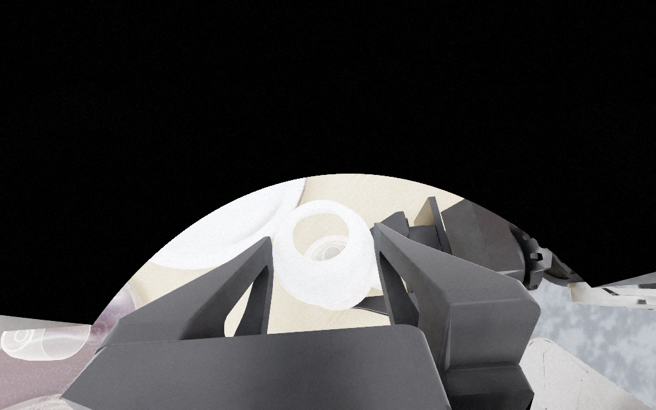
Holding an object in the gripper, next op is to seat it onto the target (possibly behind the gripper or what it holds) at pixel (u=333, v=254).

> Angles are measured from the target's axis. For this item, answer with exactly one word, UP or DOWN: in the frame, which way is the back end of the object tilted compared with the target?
UP

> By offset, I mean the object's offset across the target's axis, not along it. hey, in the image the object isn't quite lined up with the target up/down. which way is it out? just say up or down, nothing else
down

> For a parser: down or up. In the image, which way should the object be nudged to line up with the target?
up

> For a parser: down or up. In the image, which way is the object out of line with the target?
down

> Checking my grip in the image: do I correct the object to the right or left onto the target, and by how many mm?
Right, 5 mm

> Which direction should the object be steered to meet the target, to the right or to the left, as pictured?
It should be steered to the right.
